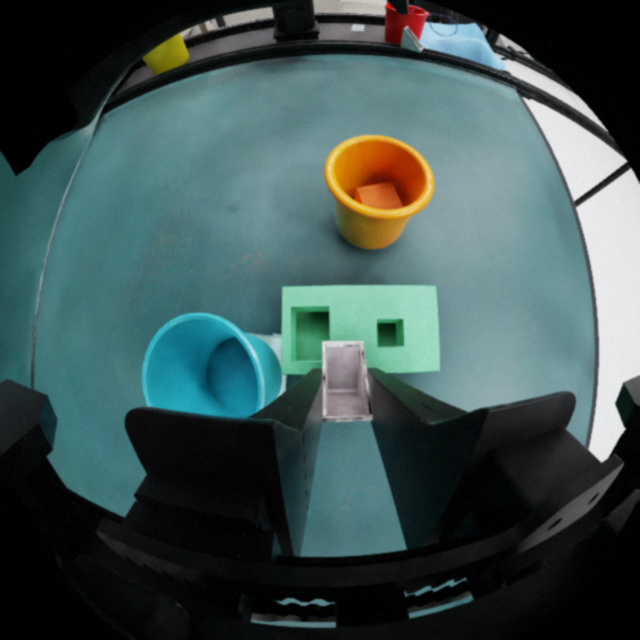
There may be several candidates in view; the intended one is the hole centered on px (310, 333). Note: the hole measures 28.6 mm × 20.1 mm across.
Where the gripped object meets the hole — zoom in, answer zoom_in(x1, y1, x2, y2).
zoom_in(240, 280, 450, 490)
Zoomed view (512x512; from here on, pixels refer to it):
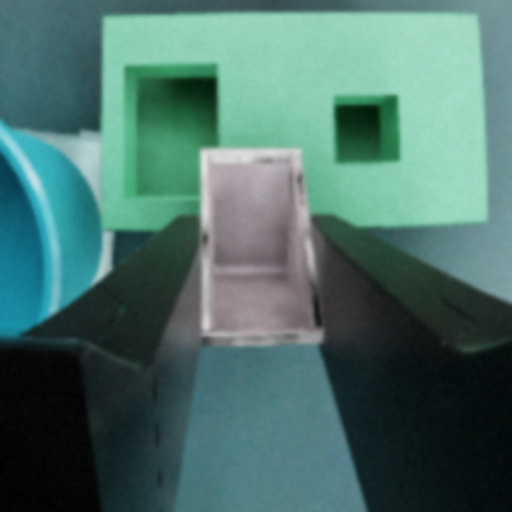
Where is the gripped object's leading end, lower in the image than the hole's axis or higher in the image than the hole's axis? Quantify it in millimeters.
Lower, 17 mm
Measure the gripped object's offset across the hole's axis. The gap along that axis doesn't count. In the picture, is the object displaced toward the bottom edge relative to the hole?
Yes
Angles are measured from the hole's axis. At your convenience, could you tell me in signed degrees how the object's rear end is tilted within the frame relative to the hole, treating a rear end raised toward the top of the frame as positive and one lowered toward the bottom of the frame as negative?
-9.4°
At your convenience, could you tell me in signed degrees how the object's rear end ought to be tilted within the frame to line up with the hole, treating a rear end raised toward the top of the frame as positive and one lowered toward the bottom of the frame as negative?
+9.4°
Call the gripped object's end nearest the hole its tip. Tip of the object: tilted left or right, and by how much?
Left by 3.0°
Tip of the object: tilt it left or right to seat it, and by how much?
Right by 3.0°
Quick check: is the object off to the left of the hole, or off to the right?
It's off to the right.
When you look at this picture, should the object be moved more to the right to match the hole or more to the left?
left
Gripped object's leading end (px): (249, 216)
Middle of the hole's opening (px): (170, 131)
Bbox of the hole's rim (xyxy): [123, 63, 218, 199]
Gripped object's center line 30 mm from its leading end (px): (264, 263)
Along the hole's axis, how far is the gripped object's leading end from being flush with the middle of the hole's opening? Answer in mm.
Can't tell exactly when looking along the axis: probably 2 to 16 mm. A side view would help.
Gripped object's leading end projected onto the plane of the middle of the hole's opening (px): (247, 213)
